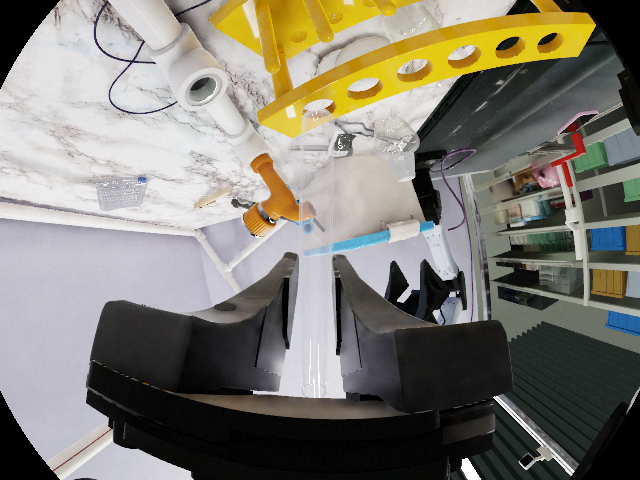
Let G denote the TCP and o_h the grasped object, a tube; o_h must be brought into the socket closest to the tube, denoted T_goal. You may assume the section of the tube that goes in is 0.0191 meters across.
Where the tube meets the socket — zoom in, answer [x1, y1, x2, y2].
[260, 50, 420, 210]
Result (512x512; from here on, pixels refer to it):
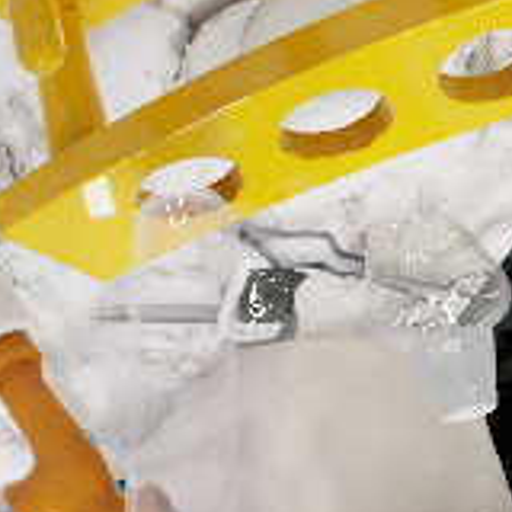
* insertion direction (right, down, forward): [-0.21, -0.98, 0.04]
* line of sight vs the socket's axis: 58°
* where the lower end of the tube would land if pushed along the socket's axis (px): (180, 167)
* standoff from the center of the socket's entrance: 5 mm
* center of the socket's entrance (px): (190, 191)
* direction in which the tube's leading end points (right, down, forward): [0.02, -0.98, -0.19]
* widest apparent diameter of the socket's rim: 112 px
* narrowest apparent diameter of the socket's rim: 57 px
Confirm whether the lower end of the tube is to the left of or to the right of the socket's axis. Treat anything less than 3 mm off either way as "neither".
neither
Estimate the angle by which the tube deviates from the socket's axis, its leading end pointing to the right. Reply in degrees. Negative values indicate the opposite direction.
15
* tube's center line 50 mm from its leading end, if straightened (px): (250, 435)
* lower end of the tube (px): (186, 187)
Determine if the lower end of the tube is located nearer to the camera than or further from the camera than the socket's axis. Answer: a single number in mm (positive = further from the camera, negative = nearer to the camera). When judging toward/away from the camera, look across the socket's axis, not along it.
-9
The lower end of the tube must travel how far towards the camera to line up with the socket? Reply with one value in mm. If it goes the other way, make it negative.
-9
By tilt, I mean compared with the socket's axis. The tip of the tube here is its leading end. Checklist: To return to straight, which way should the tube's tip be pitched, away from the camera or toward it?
The tip should be pitched 12° away from the camera.
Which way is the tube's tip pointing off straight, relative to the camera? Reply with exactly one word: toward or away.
toward
